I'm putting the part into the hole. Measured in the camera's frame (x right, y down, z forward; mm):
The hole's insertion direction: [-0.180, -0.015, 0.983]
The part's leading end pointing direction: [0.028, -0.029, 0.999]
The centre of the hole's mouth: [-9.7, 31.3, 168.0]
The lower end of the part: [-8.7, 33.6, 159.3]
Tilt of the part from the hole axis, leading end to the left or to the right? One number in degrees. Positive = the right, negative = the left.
12.0
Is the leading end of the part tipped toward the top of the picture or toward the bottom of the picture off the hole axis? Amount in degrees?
Up, 0.8 deg
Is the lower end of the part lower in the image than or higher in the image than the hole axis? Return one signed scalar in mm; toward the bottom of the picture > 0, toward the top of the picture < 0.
2.2
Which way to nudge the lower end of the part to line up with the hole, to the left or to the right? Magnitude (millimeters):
Right, 0.6 mm
